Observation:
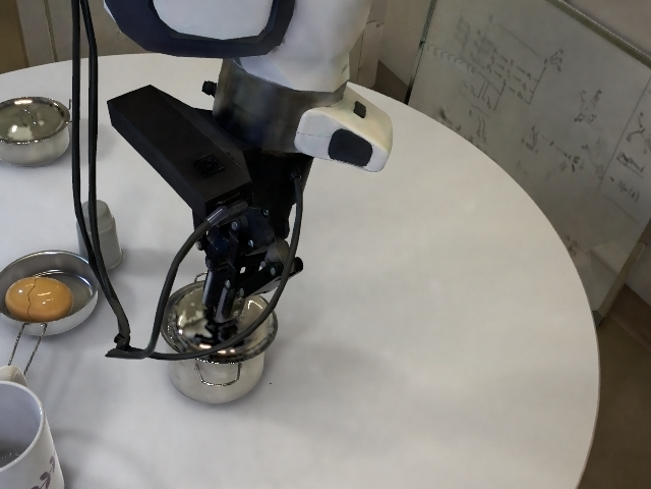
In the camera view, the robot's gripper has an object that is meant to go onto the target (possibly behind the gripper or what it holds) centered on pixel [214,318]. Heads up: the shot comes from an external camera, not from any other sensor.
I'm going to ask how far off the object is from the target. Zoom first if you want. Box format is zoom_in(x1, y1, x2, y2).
zoom_in(60, 210, 320, 470)
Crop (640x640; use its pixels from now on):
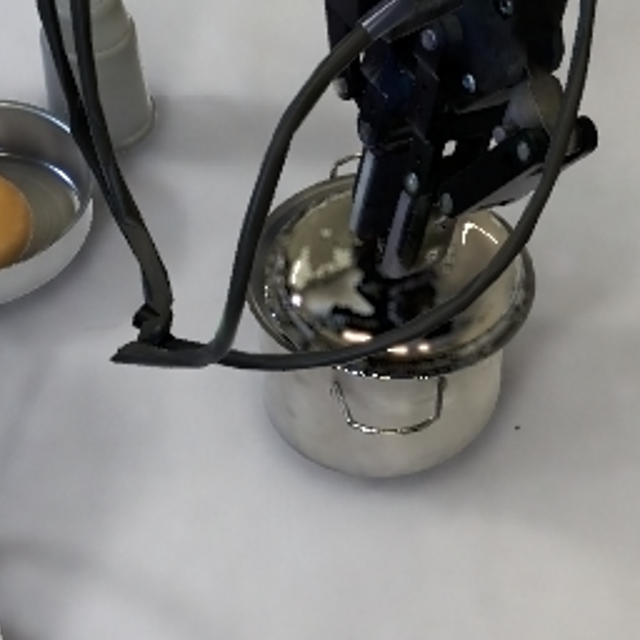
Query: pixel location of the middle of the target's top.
(379, 266)
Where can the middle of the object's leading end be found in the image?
(400, 276)
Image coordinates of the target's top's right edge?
(514, 262)
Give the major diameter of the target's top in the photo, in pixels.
273 px
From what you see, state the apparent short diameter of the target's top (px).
201 px
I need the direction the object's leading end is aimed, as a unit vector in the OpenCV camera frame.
[-0.13, 0.76, 0.64]
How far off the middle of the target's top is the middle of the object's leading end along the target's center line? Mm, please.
4.7 mm
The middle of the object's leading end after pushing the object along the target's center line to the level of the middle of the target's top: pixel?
(400, 285)
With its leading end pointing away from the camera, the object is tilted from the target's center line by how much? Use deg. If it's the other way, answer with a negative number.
-2
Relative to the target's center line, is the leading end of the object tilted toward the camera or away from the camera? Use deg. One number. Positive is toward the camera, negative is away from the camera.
2
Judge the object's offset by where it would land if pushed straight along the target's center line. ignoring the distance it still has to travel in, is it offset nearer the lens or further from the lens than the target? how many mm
nearer the lens, 9.3 mm
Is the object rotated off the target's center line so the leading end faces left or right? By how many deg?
left, 3°
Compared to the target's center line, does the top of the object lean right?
yes
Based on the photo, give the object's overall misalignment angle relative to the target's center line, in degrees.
3°
